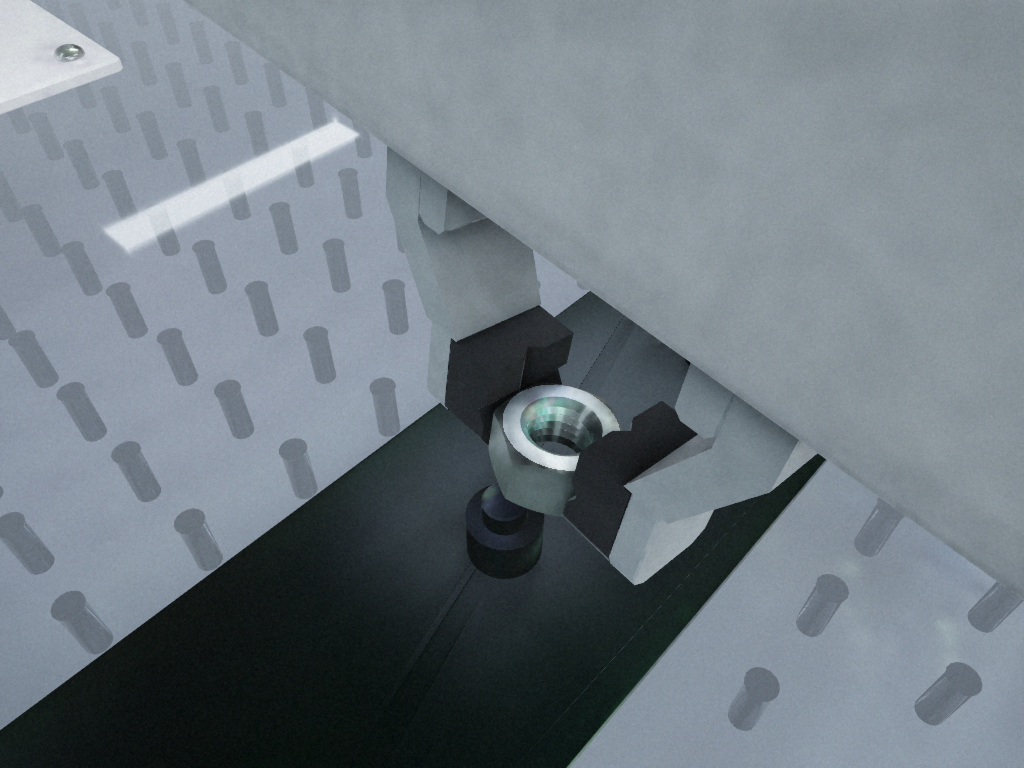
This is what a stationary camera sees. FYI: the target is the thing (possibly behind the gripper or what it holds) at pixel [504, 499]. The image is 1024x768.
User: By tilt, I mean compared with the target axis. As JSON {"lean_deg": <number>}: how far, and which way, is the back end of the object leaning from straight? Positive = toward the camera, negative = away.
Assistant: {"lean_deg": -5}
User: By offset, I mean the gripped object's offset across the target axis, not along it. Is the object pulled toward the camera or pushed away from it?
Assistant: pulled
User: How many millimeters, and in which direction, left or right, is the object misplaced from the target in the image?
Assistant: 7.6 mm, right
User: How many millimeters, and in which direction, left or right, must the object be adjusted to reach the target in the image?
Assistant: 7.6 mm, left
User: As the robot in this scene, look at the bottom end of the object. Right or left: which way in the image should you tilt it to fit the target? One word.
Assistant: right
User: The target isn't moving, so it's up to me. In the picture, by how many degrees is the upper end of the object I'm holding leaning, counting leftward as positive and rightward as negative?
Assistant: -6°
